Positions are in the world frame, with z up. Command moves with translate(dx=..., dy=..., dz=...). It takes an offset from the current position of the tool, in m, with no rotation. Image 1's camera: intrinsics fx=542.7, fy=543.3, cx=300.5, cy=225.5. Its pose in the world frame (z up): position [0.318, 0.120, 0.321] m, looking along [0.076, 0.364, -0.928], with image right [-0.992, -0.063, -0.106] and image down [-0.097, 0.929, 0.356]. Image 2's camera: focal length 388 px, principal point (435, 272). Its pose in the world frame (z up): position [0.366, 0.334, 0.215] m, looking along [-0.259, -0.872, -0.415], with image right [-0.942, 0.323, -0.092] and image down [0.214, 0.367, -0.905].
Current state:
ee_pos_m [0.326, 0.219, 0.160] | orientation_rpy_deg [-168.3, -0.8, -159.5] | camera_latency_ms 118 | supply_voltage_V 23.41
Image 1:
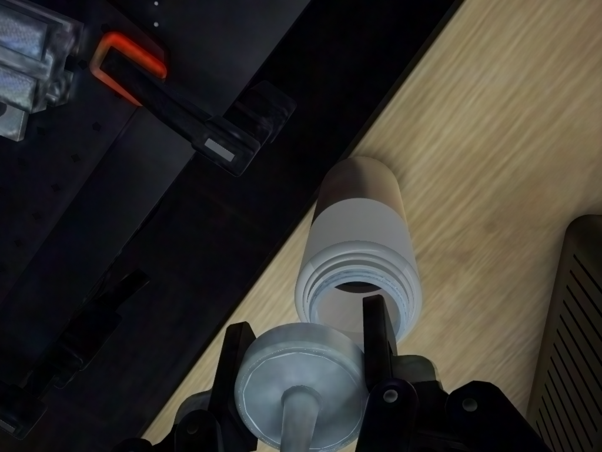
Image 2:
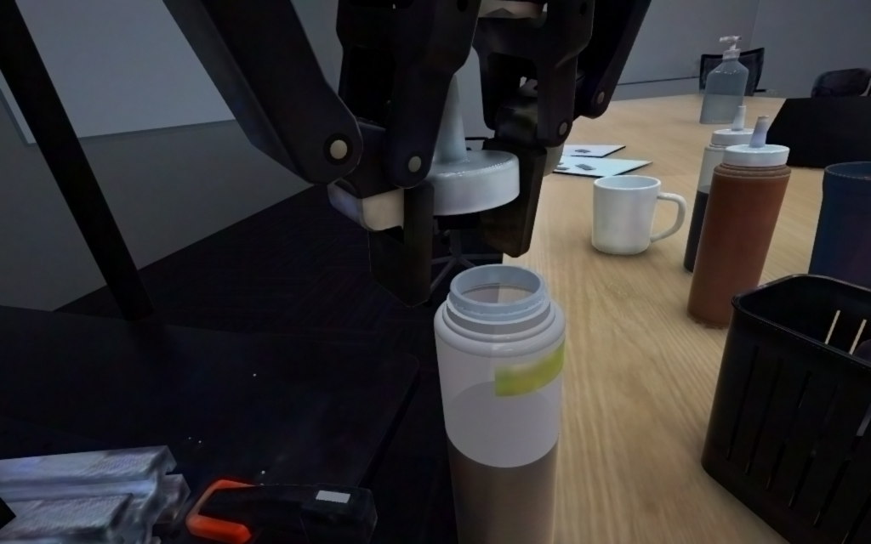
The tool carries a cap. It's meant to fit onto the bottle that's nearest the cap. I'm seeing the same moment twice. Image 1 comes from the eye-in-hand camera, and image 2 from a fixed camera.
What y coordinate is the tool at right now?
0.219

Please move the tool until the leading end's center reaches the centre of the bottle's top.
translate(dx=-0.015, dy=-0.002, dz=-0.034)

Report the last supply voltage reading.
23.41 V
